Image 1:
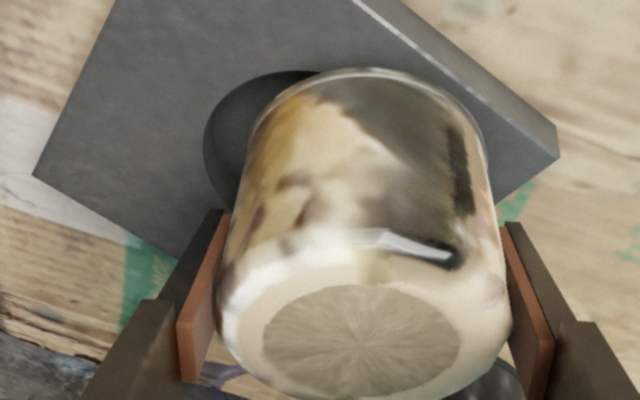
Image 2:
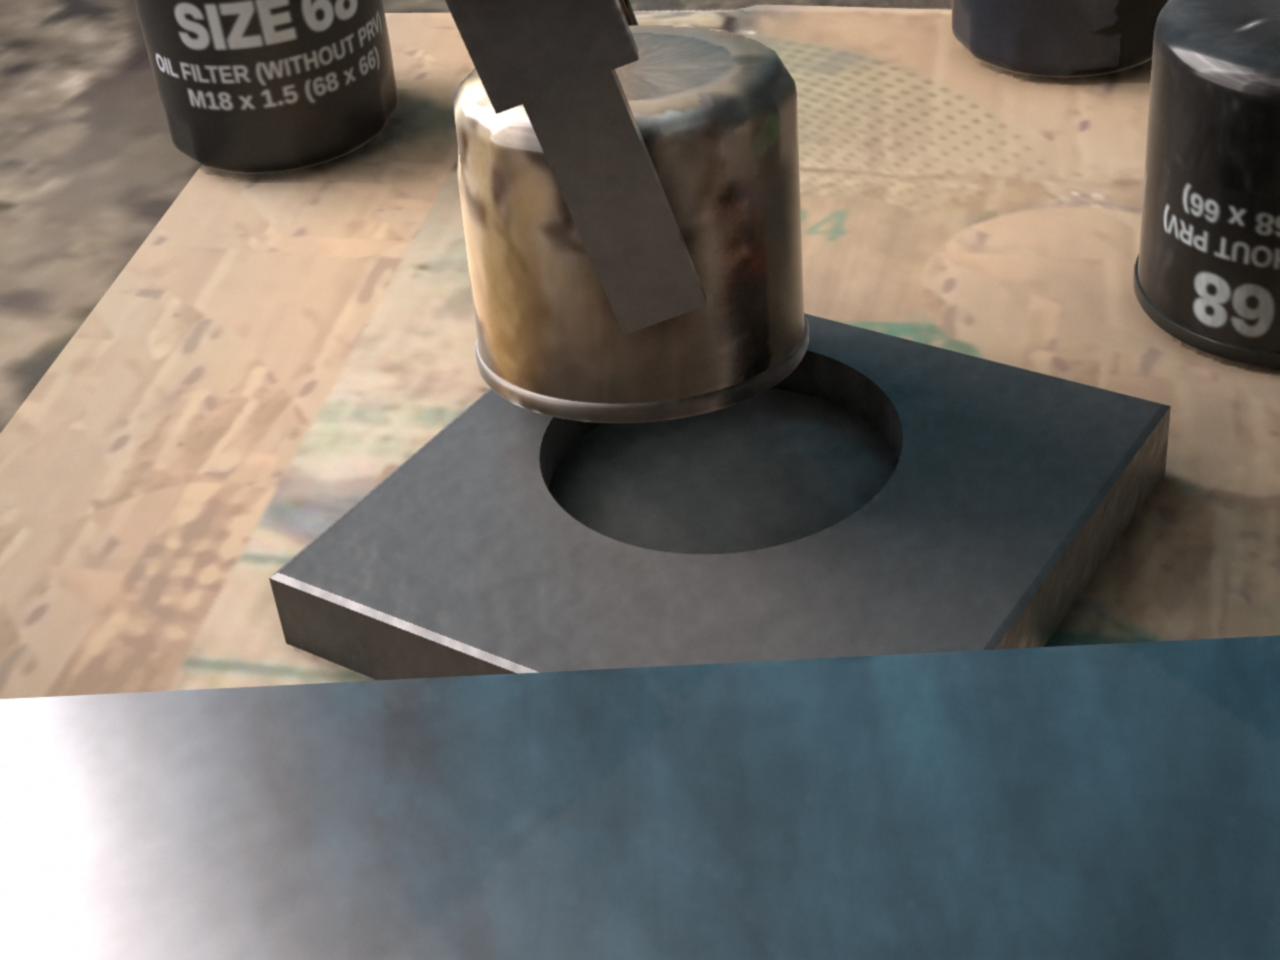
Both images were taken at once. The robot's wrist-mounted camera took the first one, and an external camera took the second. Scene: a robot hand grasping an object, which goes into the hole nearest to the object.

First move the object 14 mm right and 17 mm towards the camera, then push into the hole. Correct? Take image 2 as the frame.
No. Swing the object's rear end 7° towards the camera, pivoting on its leading end. Then make that move, and guide it straight in.
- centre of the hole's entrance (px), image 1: (312, 172)
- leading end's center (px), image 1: (363, 166)
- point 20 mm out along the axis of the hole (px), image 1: (299, 214)
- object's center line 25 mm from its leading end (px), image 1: (362, 229)
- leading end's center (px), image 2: (642, 353)
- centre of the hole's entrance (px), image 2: (719, 440)
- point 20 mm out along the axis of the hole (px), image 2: (712, 356)
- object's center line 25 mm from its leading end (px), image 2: (633, 238)
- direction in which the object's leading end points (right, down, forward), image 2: [0.07, 0.87, 0.48]
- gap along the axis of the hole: 11 mm
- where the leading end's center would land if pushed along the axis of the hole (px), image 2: (647, 398)
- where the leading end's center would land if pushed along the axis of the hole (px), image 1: (369, 143)
